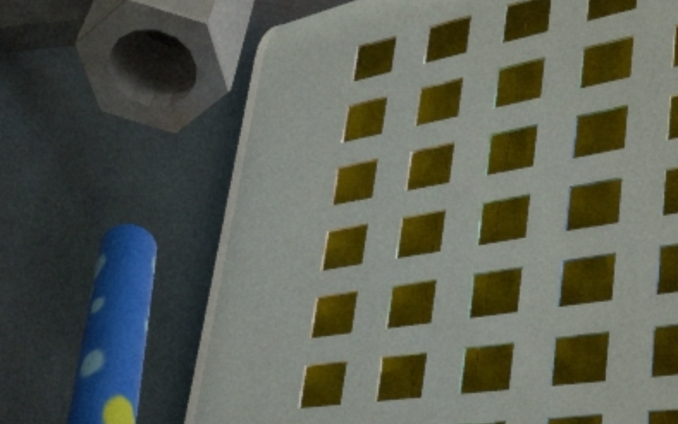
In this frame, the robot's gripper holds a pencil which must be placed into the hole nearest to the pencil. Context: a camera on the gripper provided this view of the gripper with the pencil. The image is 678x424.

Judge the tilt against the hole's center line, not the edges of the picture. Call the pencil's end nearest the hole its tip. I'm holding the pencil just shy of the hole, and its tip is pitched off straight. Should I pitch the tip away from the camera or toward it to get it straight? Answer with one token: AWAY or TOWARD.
TOWARD

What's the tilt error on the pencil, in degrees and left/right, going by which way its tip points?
4.6° left

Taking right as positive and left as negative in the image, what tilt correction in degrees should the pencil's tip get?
4.6°

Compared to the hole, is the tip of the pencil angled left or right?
Left.

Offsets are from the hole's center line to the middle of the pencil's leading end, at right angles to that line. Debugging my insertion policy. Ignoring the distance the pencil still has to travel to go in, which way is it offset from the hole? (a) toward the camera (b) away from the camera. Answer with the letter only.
b
